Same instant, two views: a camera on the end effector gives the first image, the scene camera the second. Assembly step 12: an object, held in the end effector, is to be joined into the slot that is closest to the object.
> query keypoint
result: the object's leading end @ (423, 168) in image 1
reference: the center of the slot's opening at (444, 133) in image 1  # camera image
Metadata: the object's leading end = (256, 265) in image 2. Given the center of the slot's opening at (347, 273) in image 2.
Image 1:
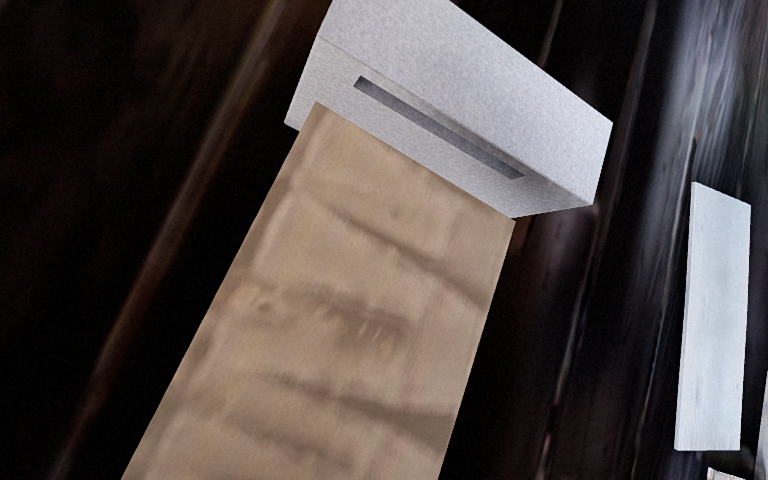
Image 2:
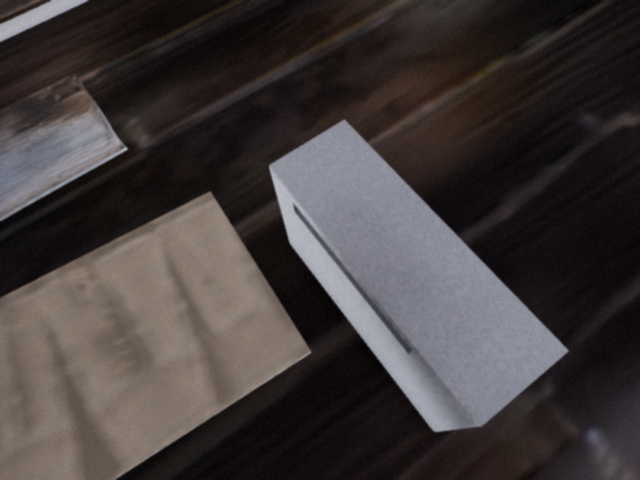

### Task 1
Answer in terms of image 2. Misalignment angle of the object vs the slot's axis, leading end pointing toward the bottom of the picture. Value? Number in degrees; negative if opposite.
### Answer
4

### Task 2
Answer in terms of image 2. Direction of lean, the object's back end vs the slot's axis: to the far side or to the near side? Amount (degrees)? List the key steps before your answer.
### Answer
If it were straight, the object would be seen about 87° from end-on
It's seen about 85° from end-on
Its back end leans 87 - 85 = 2° to the near side, so its leading end points to the far side
=> 2° to the near side

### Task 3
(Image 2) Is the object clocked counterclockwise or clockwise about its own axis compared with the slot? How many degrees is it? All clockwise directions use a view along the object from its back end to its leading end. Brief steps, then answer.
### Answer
Across its leading end, its midline runs from (211, 193) to (311, 351)
Matched to the slot, that would run from (210, 192) to (311, 352)
So it's rolled about 1° counterclockwise
=> 1° counterclockwise

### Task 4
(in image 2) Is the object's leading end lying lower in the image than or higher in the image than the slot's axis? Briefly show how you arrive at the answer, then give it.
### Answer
Leading end at (256, 265), slot at (347, 273)
Gap along the axis ≈ 26.2 mm
Pushed straight in, it lands at (324, 220)
Its miss has a component of 56.7 px toward the top of the picture
Scale that way ≈ 2.92 px/mm
Offset = 56.7 / 2.92 = 19.4 mm
=> higher

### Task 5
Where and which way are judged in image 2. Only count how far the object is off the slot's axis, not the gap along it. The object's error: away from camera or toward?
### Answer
Toward the camera.

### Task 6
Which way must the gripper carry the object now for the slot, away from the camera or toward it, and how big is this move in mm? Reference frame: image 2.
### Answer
Away from the camera, 17.5 mm.

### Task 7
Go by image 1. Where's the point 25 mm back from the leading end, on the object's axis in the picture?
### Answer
(389, 253)

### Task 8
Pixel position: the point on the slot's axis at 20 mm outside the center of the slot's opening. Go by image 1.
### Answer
(426, 184)

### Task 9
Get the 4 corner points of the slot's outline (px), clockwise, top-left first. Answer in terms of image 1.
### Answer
(360, 75), (525, 175), (511, 180), (352, 86)

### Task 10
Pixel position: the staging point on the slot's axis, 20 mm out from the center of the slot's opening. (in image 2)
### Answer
(301, 305)

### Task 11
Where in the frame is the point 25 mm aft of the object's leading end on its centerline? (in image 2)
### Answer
(182, 307)

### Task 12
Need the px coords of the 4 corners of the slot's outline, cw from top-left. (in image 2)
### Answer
(292, 201), (411, 349), (408, 354), (294, 211)

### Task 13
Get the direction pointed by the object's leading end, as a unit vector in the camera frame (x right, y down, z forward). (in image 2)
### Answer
[0.84, -0.49, 0.24]

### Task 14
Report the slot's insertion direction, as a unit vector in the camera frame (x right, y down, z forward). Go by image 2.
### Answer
[0.81, -0.54, 0.21]

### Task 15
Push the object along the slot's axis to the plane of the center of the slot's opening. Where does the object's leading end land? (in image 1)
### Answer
(453, 85)

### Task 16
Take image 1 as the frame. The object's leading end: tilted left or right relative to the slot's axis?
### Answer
right

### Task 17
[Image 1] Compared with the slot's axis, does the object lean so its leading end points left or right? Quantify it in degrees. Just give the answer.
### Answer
2° right
